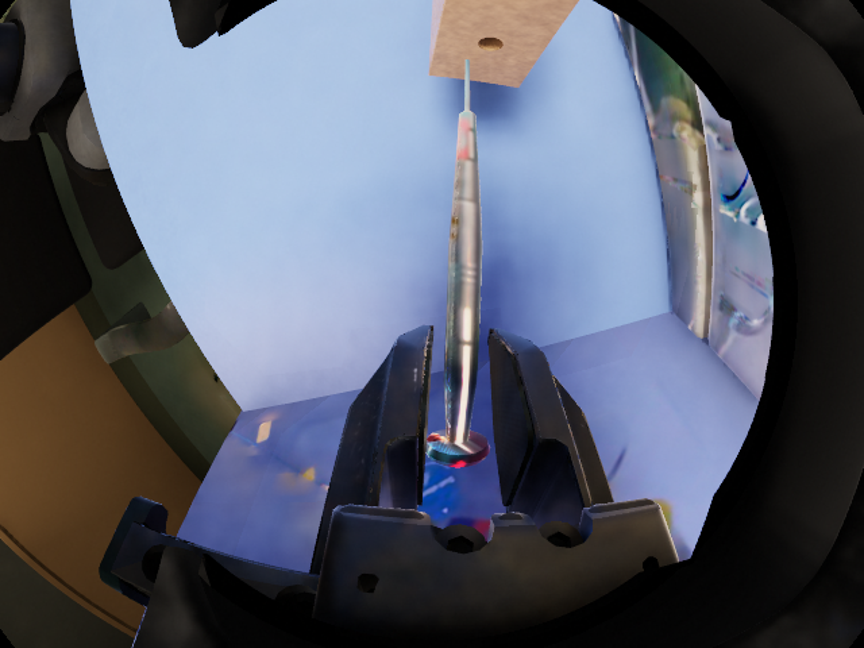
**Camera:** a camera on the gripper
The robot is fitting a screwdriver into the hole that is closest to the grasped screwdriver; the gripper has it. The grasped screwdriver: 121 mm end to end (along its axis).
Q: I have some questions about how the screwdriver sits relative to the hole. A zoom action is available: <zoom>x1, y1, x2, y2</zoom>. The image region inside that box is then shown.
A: <zoom>400, 0, 540, 140</zoom>
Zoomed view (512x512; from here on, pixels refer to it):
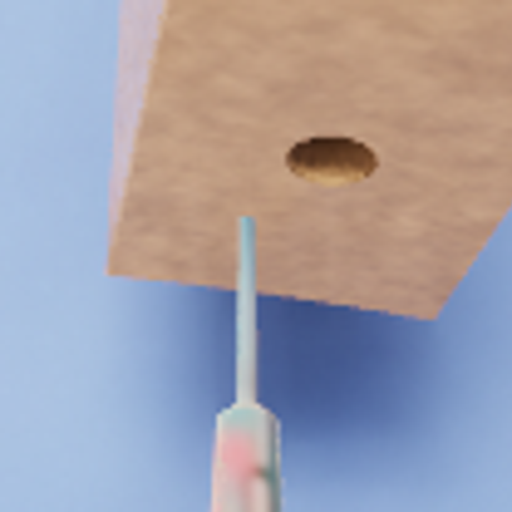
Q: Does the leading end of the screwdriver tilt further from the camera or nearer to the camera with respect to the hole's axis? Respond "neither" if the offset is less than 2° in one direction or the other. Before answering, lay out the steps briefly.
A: If it were straight, the screwdriver would be seen about 53° from end-on
It's seen about 58° from end-on
Its back end leans 58 - 53 = 5° further from the camera, so its leading end points nearer to the camera
Answer: nearer
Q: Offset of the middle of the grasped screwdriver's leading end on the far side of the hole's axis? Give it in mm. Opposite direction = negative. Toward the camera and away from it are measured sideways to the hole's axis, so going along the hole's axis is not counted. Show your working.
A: Leading end at (247, 219), hole at (331, 160)
Gap along the axis ≈ 0.8 mm
Pushed straight in, it lands at (247, 213)
Its miss has a component of 53.7 px further from the camera
Scale that way ≈ 7.13 px/mm
Offset = 53.7 / 7.13 = 7.5 mm
Answer: +7.5
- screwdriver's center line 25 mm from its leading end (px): (247, 483)
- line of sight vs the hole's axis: 50°
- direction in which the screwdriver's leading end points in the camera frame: [0.02, -0.99, -0.17]
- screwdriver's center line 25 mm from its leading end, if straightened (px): (245, 471)
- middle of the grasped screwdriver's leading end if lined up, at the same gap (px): (332, 167)
